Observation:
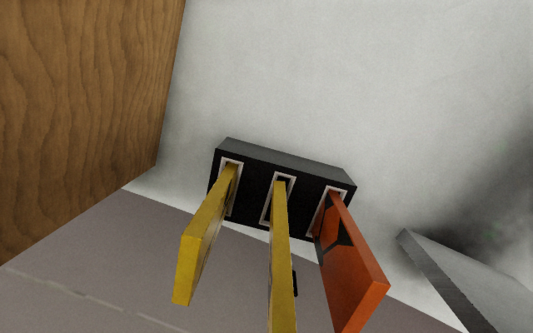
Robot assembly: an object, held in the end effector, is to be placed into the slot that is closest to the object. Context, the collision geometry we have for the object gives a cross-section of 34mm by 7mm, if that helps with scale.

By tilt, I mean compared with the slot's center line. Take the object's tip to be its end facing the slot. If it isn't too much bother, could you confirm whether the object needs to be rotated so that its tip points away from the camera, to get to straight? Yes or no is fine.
Yes

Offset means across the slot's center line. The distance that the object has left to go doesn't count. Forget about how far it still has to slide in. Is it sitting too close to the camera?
Yes

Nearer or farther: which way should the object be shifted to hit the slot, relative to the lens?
Farther

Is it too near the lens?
Yes

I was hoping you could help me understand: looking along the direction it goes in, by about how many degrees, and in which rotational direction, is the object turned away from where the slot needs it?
11° counterclockwise

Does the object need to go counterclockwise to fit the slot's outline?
No

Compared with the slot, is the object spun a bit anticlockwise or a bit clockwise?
anticlockwise
